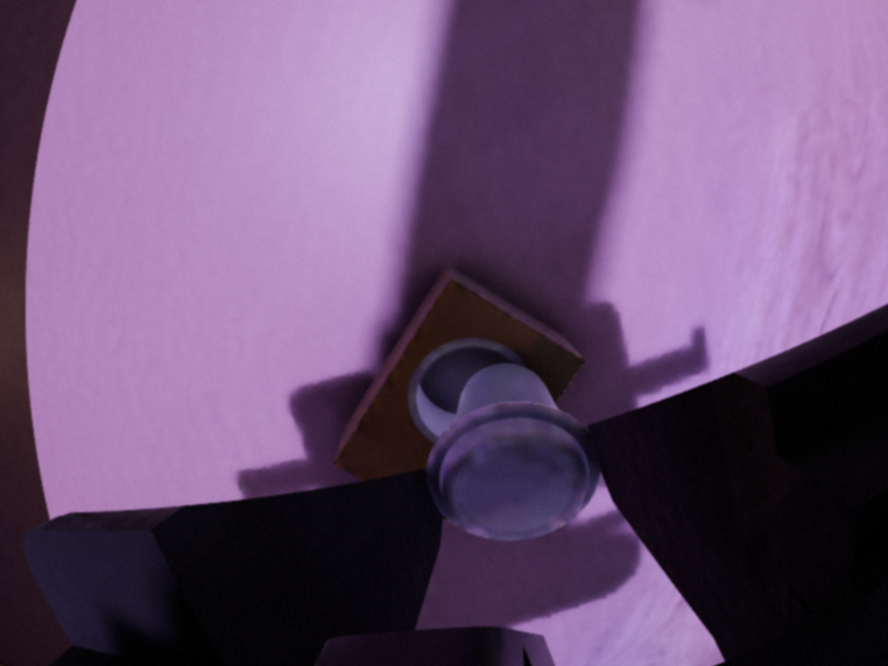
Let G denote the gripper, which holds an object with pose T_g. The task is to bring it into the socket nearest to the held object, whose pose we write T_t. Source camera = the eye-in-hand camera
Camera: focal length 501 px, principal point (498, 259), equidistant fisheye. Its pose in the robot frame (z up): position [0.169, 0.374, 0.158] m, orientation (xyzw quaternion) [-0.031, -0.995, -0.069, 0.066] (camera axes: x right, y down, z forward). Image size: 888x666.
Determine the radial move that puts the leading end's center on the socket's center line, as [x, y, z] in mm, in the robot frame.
[9.1, -1.0, 0.0]

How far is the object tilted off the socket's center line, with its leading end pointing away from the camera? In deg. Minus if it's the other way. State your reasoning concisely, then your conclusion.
If it were straight, the object would be seen about 25° from end-on
It's seen about 29° from end-on
Its back end leans 29 - 25 = 4° further from the camera, so its leading end points nearer to the camera
Final answer: -4

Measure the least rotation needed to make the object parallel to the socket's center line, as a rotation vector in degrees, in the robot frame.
[5, -5, 0]

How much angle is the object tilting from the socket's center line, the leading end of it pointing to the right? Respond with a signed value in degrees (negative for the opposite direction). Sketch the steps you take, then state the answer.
Leading end at (504, 400)
30 mm back along its center line: (512, 461)
If it were straight, that would be at (523, 452)
The difference has a component of 13.5 px to the left
At about 4.38 px/mm, that's 13.5 / 4.38 = 3.1 mm
Its back end leans asin(3.1 / 30) = 6° that way, so its leading end points to the right
Final answer: 6

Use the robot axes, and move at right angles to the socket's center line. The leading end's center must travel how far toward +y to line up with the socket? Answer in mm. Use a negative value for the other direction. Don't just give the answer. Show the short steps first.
Move to the right ≈ -8.7 mm, along [-0.98, -0.20, 0.00]
Move further from the camera ≈ -2.8 mm, along [-0.20, 0.98, 0.00]
y: -8.7 × -0.2 + -2.8 × 0.98 = -1.0 mm
Final answer: -1.0

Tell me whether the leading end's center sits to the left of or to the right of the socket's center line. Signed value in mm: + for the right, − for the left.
8.7

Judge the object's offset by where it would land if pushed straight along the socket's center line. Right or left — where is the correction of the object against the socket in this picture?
Left

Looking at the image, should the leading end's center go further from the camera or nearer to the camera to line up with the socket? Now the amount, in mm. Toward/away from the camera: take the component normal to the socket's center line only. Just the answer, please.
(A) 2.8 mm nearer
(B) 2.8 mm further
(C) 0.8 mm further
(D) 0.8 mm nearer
A

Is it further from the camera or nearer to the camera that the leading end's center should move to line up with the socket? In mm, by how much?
Nearer, 2.8 mm

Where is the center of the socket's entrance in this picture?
(471, 398)

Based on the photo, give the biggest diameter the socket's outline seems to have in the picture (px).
110 px

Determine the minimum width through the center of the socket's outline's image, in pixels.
99 px

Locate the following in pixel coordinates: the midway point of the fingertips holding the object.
(512, 460)

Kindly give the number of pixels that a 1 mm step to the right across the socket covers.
3.5

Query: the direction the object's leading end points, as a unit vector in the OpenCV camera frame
[-0.05, -0.22, 0.98]

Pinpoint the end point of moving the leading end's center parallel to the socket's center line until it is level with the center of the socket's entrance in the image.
(503, 398)
